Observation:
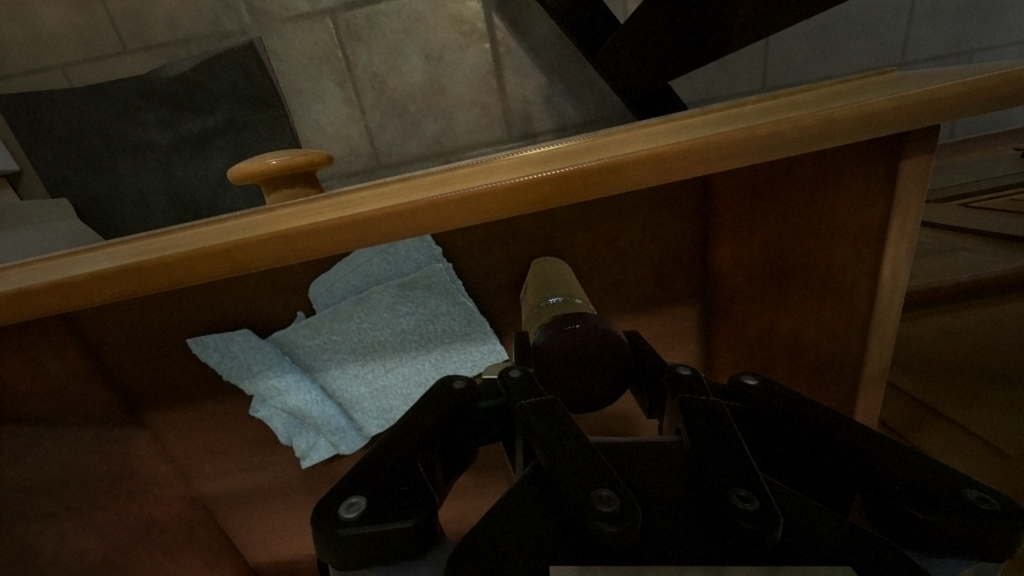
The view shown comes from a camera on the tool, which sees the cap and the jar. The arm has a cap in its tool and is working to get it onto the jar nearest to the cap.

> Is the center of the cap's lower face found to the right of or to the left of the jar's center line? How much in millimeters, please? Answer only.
right, 3.1 mm
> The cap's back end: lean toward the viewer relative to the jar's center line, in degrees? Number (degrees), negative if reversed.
-0.6
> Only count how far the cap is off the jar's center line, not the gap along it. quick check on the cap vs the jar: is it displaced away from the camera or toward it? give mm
toward the camera, 4.6 mm
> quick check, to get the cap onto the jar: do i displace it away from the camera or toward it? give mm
away from the camera, 4.6 mm
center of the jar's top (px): [565, 343]
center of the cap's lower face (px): [577, 356]
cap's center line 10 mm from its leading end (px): [581, 369]
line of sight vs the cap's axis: 34.1°
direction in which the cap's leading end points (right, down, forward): [-0.01, -0.37, 0.93]
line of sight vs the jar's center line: 31.1°
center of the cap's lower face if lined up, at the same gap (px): [573, 366]
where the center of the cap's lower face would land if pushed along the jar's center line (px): [569, 334]
